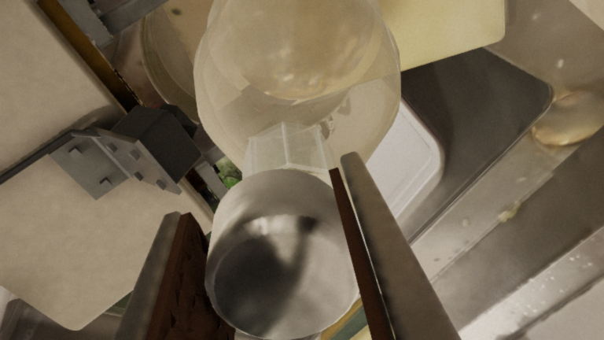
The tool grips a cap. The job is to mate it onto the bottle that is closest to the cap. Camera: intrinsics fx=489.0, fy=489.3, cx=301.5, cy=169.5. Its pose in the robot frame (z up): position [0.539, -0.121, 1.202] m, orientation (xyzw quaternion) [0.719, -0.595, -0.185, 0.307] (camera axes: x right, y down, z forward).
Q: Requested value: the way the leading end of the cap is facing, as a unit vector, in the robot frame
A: [-0.25, -0.08, -0.97]
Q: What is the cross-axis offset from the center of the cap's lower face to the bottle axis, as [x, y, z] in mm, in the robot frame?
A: [-1.7, -4.1, 0.0]
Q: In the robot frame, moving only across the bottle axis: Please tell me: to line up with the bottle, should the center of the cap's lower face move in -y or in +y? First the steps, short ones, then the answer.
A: Move right ≈ 3.5 mm, along [0.27, -0.96, 0.00]
Move away from the camera ≈ 2.8 mm, along [-0.96, -0.27, 0.00]
y: 3.5 × -0.96 + 2.8 × -0.27 = -4.1 mm
=> -y
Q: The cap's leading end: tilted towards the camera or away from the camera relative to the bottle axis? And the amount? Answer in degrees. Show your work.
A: If it were straight, the cap would be seen about 49° from end-on
It's seen about 33° from end-on
Its back end leans 49 - 33 = 16° towards the camera, so its leading end points away from the camera
=> away, 16°
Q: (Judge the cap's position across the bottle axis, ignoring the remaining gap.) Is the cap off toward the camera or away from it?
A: toward
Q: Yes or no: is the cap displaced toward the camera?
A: Yes
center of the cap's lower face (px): x=280, y=229
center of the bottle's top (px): x=293, y=201
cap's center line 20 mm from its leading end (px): x=284, y=288
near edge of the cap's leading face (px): x=274, y=168
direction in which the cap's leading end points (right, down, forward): [-0.07, -0.45, 0.89]
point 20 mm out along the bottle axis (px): x=301, y=268
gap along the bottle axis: 10.8 mm
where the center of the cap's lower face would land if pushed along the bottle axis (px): x=277, y=194
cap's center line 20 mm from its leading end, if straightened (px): x=287, y=307
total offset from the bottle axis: 4.5 mm
